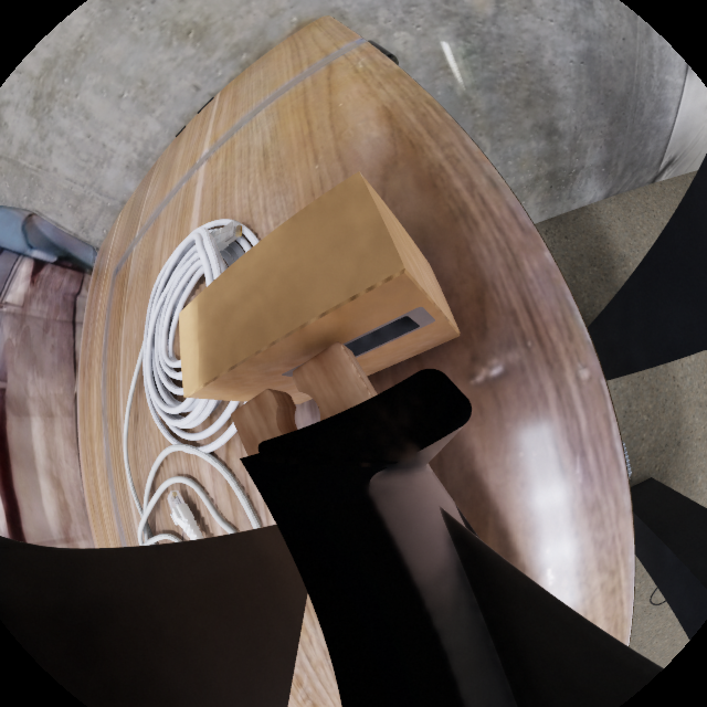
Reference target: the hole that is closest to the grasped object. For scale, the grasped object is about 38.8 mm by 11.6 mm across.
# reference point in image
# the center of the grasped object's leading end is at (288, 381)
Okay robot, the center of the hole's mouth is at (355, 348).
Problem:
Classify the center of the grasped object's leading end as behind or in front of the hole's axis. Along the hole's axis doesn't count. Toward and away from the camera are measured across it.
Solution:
In front

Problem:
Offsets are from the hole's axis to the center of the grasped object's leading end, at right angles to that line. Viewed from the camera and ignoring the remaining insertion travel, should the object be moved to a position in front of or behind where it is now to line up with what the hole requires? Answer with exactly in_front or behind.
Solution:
behind

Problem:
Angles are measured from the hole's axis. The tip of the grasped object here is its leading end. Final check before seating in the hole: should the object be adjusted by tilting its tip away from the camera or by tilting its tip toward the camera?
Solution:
It should be adjusted by tilting its tip 2° toward the camera.

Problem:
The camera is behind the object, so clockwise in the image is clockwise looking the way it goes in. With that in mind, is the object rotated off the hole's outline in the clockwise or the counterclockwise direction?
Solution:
It's rotated off in the clockwise direction.

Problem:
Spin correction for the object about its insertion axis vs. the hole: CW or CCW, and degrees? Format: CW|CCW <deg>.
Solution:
CCW 14

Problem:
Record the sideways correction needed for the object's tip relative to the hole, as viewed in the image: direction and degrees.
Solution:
Right, 13°

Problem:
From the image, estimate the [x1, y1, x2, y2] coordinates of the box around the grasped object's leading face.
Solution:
[228, 338, 351, 415]

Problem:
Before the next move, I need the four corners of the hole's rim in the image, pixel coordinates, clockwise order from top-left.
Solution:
(293, 370), (406, 315), (420, 326), (317, 374)

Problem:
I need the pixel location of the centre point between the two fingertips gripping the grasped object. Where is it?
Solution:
(354, 510)

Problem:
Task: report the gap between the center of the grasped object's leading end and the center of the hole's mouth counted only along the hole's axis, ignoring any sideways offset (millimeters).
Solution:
6

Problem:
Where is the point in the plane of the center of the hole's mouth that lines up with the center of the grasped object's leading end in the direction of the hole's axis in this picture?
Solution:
(284, 363)

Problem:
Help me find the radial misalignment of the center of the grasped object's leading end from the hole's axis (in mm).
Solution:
22

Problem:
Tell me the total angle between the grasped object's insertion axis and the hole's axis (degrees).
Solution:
14
